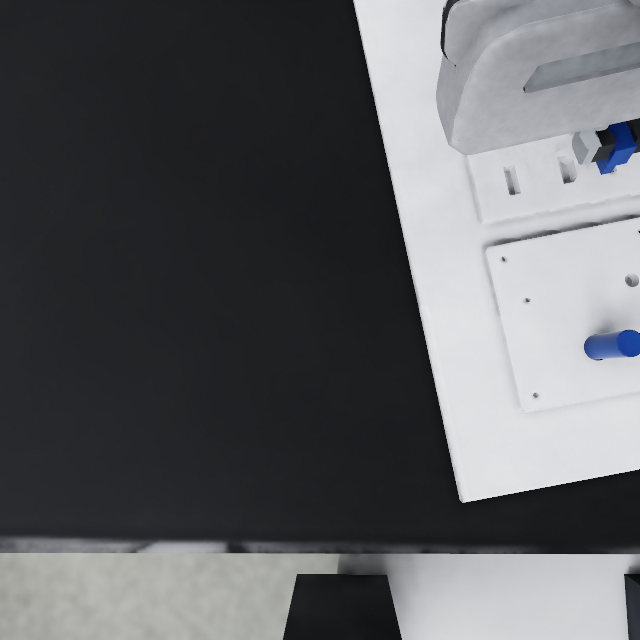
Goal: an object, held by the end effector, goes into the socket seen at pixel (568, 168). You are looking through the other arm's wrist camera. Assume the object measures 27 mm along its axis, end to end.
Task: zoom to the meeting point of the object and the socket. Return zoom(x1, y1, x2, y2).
zoom(530, 110, 640, 220)
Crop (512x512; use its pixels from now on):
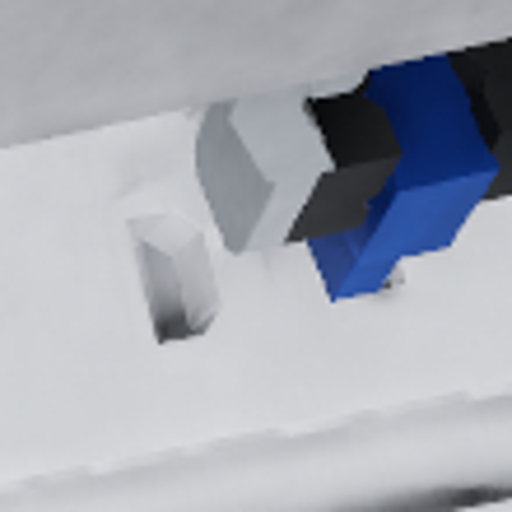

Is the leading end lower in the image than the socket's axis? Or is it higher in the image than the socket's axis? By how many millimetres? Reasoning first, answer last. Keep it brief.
Leading end at [341, 241], socket at [177, 274]
Gap along the axis ≈ 34.9 mm
Pushed straight in, it lands at [224, 336]
Its miss has a component of 62.6 px down in the image
Scale that way ≈ 6.86 px/mm
Offset = 62.6 / 6.86 = 9.1 mm
Answer: 9.1 mm lower

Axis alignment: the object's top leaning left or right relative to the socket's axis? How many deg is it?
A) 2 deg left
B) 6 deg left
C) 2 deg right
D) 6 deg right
B

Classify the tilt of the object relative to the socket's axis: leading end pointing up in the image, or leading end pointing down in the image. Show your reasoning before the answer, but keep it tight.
Leading end at [341, 241]
20 mm back along its center line: [397, 143]
If it were straight, that would be at [420, 177]
The difference has a component of 36.2 px up in the image
At about 8.03 px/mm, that's 36.2 / 8.03 = 4.5 mm
Its top leans asin(4.5 / 20) = 13° that way, so its leading end points down in the image
Answer: down
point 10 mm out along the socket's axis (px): [207, 247]
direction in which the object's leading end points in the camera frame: [0.14, 0.32, 0.94]
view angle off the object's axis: 38 deg
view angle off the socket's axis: 29 deg
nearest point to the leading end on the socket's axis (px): [289, 172]
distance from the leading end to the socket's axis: 10.9 mm
